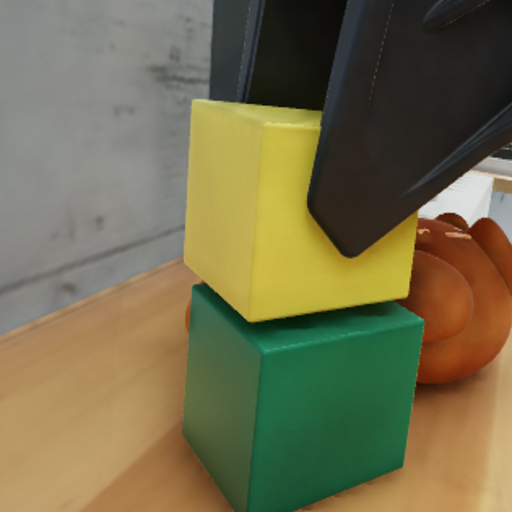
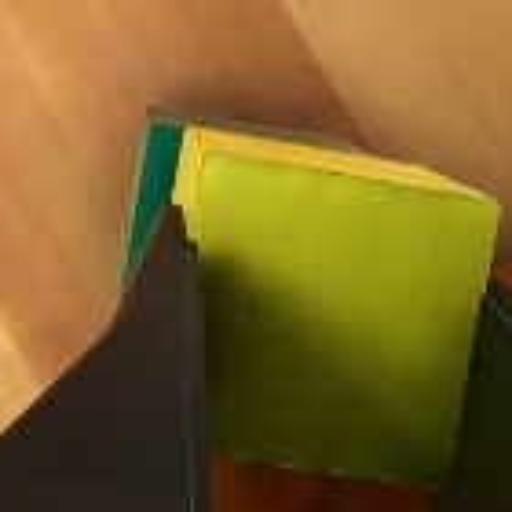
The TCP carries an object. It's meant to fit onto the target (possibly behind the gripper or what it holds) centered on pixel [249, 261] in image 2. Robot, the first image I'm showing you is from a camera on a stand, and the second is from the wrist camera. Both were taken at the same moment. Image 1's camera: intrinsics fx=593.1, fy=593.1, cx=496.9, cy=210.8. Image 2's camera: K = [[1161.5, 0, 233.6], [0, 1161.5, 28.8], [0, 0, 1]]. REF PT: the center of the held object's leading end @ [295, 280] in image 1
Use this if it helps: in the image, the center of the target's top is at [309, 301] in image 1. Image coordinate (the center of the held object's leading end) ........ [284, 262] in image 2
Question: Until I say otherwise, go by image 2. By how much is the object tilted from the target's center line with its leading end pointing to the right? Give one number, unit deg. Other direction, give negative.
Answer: -0.5
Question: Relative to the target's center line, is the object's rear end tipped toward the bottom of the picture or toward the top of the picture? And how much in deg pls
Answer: Up, 0.6 deg
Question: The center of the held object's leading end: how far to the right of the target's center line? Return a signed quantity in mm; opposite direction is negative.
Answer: 4.0
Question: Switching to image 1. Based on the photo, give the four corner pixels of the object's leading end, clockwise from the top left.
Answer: [182, 263], [327, 251], [409, 298], [248, 324]
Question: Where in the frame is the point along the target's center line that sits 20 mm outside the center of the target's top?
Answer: [321, 189]
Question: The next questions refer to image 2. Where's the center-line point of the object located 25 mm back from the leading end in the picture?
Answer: [322, 313]
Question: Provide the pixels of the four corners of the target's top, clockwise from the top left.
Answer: [149, 121], [387, 160], [347, 398], [108, 364]
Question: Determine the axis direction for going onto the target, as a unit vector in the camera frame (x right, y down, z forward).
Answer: [-0.10, -0.01, 1.00]
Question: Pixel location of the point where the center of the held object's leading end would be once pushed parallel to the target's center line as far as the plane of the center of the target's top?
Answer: [281, 258]
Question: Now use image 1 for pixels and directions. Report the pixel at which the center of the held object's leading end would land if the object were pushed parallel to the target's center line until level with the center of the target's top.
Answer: [294, 294]
